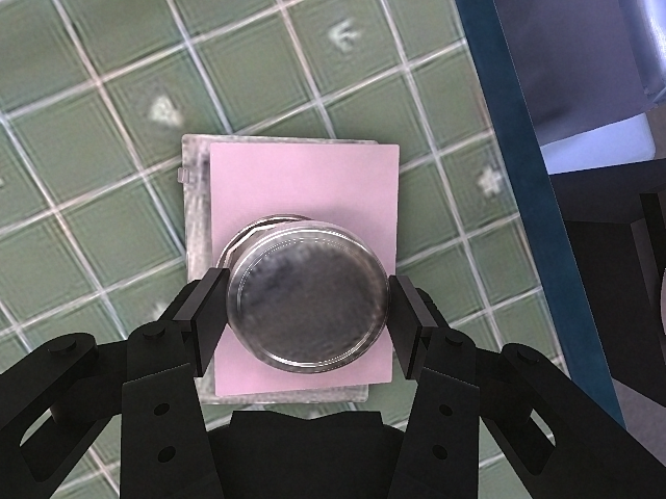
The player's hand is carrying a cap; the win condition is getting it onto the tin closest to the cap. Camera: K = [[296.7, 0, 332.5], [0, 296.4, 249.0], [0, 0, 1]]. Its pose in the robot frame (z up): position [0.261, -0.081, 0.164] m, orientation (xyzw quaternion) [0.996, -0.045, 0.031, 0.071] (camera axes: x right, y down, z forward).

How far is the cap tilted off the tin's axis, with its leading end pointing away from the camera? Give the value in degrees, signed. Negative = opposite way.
-9
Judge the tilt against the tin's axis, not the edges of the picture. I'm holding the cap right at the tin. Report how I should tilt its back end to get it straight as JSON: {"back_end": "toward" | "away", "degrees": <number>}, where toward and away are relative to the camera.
{"back_end": "toward", "degrees": 9}
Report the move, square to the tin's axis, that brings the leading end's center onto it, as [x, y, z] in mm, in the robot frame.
[-10.9, 2.8, 0.0]
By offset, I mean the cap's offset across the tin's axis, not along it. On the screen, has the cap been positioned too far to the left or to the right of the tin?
It has been positioned too far to the right.
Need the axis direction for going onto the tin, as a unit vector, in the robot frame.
[0.00, 0.00, -1.00]
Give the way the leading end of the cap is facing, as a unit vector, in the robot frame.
[0.02, 0.16, -0.99]
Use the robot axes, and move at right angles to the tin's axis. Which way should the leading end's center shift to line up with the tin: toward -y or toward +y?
+y
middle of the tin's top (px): (285, 287)
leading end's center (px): (309, 296)
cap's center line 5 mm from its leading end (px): (309, 302)
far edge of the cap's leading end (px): (297, 361)
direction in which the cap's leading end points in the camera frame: [-0.06, -0.30, 0.95]
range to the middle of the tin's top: 13.8 cm
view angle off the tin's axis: 16 degrees
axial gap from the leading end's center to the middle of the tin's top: 9 mm
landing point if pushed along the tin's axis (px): (310, 291)
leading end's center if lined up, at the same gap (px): (283, 293)
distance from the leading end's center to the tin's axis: 11 mm
